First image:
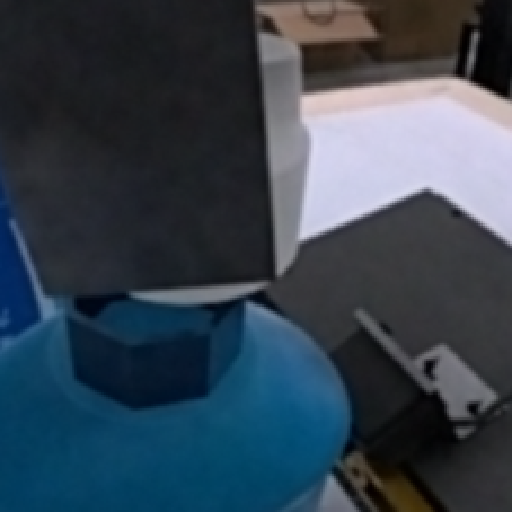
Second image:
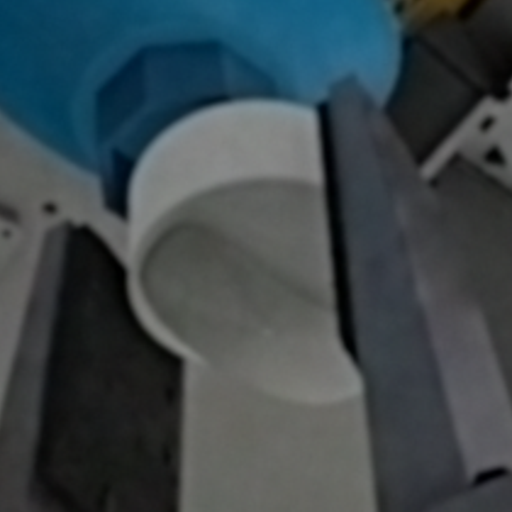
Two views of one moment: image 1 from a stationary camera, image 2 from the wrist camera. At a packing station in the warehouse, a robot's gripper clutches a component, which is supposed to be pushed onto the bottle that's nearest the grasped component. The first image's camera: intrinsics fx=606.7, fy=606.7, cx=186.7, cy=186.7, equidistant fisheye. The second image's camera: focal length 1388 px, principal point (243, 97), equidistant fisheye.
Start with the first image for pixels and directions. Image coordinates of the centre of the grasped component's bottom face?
(187, 231)

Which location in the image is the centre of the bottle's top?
(150, 279)

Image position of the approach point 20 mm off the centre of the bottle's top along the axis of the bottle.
(147, 148)

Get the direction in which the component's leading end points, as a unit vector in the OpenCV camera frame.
[0.01, 0.87, 0.49]

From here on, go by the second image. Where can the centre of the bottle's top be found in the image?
(192, 172)

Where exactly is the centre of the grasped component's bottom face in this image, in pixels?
(251, 197)

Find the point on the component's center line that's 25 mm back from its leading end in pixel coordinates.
(267, 336)

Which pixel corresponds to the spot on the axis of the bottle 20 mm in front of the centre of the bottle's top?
(202, 280)

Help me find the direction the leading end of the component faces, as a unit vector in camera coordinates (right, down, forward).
[-0.08, -0.60, 0.80]

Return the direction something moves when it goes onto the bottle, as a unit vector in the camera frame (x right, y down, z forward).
[-0.09, -0.61, 0.79]

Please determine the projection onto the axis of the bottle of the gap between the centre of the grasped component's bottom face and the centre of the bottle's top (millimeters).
4.3 mm

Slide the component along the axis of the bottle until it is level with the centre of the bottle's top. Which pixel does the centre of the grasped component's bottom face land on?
(248, 176)

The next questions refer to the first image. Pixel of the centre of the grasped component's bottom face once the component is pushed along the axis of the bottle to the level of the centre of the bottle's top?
(186, 256)

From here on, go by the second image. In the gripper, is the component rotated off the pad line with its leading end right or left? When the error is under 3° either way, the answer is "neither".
neither

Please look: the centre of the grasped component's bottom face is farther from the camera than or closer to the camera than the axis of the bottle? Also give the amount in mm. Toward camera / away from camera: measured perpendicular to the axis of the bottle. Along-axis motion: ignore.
Farther, 1.7 mm

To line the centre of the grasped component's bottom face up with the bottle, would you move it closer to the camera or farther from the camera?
Closer

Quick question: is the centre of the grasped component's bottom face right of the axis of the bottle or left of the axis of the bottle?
Right

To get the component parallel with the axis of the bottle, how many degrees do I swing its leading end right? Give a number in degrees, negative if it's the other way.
-1
